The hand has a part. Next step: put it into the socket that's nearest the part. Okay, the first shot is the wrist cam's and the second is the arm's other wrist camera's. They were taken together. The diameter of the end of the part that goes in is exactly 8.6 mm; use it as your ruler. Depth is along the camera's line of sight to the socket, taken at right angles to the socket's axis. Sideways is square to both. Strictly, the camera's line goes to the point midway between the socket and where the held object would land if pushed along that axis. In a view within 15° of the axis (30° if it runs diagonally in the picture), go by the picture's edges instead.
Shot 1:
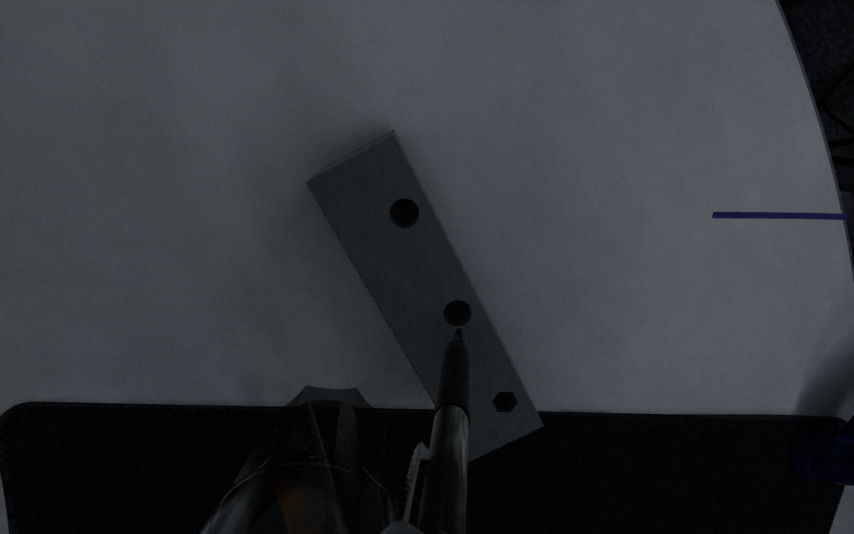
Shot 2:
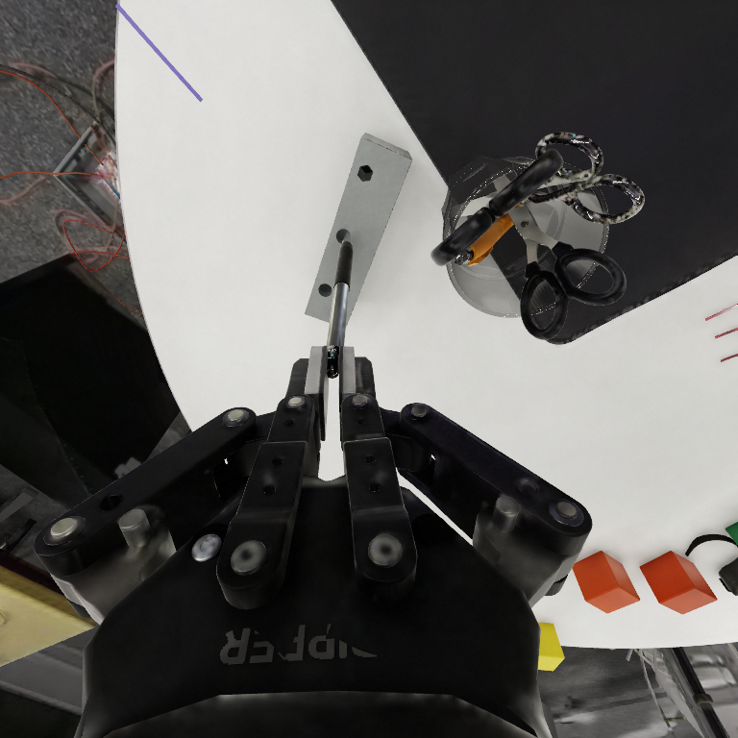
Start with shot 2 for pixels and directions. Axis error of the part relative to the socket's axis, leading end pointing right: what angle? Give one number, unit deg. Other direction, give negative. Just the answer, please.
-5
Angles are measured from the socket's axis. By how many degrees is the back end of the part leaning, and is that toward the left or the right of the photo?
5°, toward the right.
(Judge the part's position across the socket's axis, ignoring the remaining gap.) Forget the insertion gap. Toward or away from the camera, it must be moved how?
Away from the camera
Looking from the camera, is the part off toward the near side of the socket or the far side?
Near side
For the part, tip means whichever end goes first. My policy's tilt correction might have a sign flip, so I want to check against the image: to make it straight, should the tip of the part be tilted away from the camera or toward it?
The tip should be tilted away from the camera.
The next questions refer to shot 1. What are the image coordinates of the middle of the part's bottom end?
(459, 330)
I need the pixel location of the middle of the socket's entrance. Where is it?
(457, 313)
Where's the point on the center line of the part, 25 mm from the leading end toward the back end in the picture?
(457, 355)
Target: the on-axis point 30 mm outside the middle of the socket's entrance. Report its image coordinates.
(469, 349)
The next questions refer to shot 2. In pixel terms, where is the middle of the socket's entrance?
(343, 236)
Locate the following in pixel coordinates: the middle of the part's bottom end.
(348, 232)
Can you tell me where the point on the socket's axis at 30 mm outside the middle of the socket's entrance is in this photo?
(338, 250)
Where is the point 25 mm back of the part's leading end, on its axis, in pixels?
(346, 250)
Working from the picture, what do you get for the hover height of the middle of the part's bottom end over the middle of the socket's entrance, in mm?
3.9
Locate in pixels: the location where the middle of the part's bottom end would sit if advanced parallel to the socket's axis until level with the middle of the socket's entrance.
(348, 231)
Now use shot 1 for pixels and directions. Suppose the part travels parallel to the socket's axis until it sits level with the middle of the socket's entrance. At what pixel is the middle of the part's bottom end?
(458, 326)
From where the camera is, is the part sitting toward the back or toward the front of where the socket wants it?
back
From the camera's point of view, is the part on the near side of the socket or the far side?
The far side.
